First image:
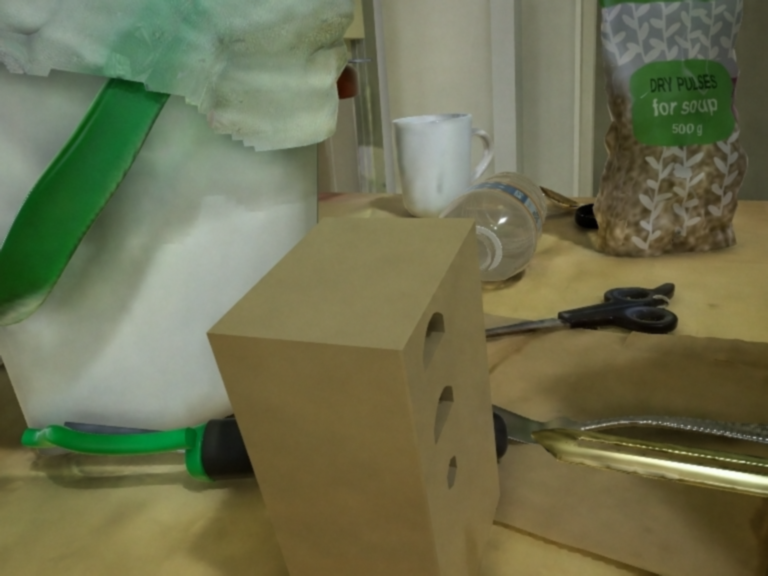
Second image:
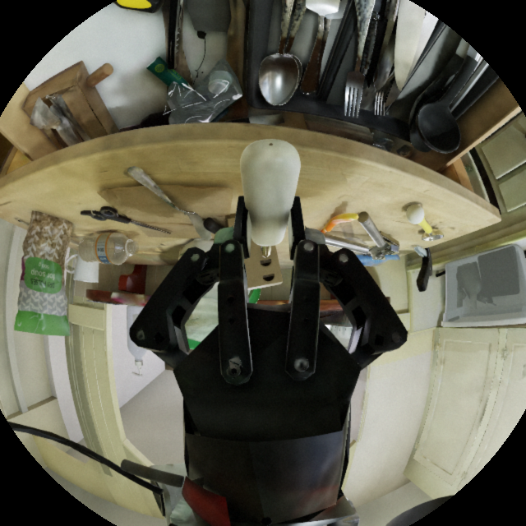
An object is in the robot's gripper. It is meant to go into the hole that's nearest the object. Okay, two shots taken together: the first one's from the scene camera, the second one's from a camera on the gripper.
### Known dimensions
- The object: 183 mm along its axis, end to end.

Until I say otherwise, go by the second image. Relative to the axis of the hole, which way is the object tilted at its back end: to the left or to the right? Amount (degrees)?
right, 1.1°
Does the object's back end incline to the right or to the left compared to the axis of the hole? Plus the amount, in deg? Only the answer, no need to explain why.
right, 1.1°
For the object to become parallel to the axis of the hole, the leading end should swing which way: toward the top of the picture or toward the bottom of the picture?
up
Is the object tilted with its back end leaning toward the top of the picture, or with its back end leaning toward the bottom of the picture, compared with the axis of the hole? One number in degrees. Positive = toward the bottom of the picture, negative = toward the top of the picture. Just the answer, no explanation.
-3.7
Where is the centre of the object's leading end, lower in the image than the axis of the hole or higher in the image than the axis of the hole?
higher
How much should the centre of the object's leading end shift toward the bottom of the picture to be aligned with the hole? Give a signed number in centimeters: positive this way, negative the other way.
+0.35
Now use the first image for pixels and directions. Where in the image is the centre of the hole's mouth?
(443, 408)
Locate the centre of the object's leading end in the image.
(531, 434)
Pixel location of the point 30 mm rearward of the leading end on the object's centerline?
(682, 464)
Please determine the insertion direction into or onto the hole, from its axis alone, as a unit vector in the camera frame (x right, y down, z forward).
[-0.93, -0.05, 0.38]
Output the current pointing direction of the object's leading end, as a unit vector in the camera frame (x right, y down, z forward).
[-0.92, -0.11, 0.37]
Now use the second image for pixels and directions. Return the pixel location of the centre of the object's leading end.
(266, 257)
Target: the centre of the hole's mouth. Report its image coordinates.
(266, 262)
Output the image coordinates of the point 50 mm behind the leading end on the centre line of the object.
(267, 243)
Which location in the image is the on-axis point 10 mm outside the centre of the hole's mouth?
(266, 261)
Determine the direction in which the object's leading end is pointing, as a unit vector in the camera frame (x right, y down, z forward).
[0.00, 0.24, 0.97]
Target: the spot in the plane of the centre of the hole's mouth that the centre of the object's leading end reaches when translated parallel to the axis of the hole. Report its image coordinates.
(266, 260)
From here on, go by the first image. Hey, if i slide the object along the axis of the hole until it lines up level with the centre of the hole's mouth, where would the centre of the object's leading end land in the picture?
(443, 422)
